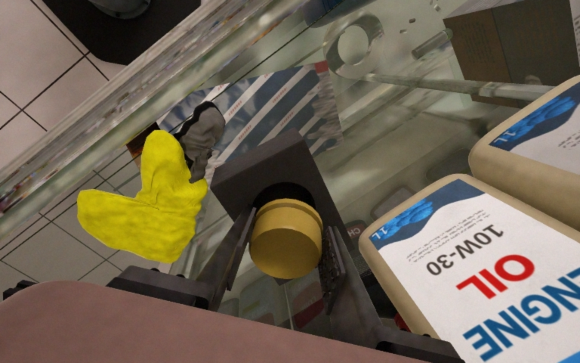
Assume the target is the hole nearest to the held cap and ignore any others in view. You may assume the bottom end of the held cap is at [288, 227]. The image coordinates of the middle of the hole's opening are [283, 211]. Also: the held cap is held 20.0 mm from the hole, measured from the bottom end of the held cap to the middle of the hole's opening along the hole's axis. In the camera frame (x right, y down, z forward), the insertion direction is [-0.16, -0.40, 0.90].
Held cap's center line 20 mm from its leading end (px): [285, 249]
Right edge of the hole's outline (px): [315, 203]
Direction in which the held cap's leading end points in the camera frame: [0.08, -0.49, 0.87]
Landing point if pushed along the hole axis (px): [284, 212]

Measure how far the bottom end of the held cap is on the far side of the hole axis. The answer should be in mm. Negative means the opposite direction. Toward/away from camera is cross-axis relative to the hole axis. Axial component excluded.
0.4

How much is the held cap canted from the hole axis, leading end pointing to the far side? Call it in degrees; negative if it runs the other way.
-2.9

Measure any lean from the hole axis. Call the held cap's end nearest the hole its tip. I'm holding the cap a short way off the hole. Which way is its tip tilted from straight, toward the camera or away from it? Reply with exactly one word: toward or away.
toward

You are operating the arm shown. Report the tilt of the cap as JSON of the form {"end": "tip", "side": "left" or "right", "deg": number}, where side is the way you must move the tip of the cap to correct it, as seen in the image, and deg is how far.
{"end": "tip", "side": "left", "deg": 14.2}

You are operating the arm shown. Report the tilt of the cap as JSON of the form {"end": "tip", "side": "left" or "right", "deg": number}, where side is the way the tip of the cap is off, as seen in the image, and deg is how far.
{"end": "tip", "side": "right", "deg": 14.2}
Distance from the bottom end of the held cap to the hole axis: 0.4 mm
